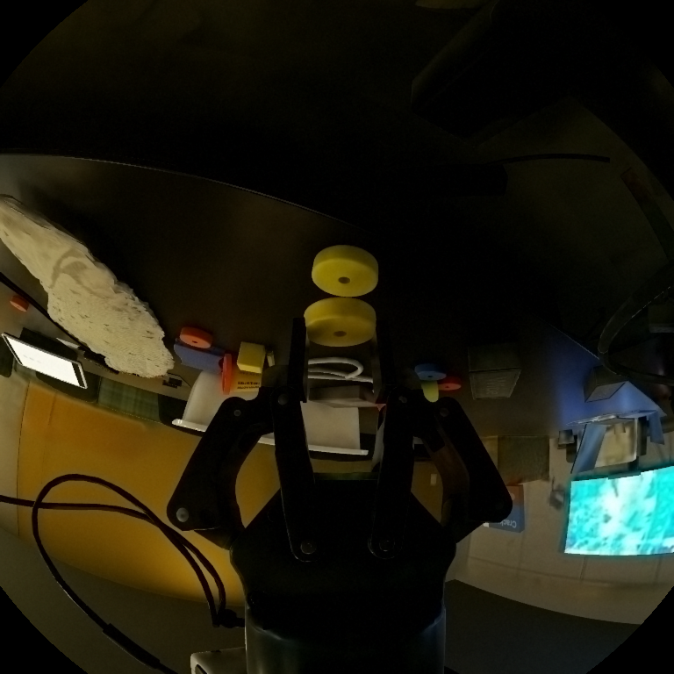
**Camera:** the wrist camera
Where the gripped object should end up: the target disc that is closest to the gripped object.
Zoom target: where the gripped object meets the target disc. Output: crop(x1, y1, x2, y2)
crop(290, 230, 430, 370)
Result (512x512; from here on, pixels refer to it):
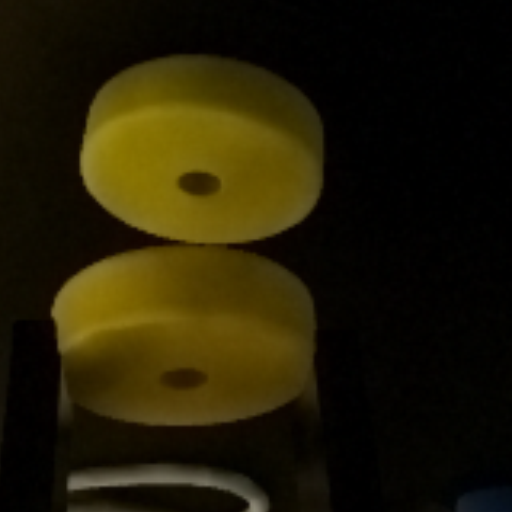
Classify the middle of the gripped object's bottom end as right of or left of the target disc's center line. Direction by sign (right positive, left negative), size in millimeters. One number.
-0.5
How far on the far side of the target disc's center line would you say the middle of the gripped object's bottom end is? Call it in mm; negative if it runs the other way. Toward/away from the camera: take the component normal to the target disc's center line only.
-0.1
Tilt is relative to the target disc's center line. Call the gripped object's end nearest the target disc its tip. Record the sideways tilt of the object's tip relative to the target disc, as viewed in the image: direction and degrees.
Left, 7°
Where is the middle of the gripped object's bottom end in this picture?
(183, 308)
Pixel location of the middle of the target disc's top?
(200, 185)
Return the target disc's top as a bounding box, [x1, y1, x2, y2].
[80, 110, 321, 246]
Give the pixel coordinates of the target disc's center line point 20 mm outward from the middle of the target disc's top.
(186, 303)
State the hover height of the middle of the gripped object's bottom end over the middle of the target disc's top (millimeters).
20.8 mm
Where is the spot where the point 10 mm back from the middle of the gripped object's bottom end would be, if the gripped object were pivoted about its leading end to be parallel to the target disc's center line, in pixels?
(175, 373)
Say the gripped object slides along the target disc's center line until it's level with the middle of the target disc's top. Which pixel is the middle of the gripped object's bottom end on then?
(197, 184)
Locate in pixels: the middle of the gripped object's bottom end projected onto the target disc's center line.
(186, 308)
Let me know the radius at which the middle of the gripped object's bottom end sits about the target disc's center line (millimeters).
0.5 mm
